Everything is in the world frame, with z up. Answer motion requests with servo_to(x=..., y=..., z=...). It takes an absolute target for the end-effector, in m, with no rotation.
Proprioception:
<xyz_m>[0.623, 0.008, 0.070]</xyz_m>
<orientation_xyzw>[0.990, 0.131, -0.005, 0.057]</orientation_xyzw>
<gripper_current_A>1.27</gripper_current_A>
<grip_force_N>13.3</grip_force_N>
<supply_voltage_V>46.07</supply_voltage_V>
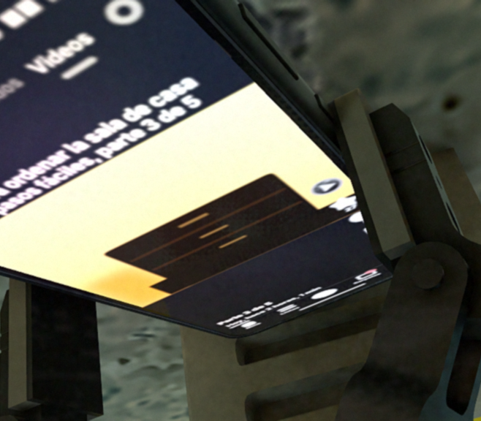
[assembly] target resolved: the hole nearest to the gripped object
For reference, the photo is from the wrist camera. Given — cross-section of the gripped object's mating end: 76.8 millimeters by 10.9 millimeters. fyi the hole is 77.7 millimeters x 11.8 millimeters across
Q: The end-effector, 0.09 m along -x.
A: servo_to(x=0.533, y=0.008, z=0.070)
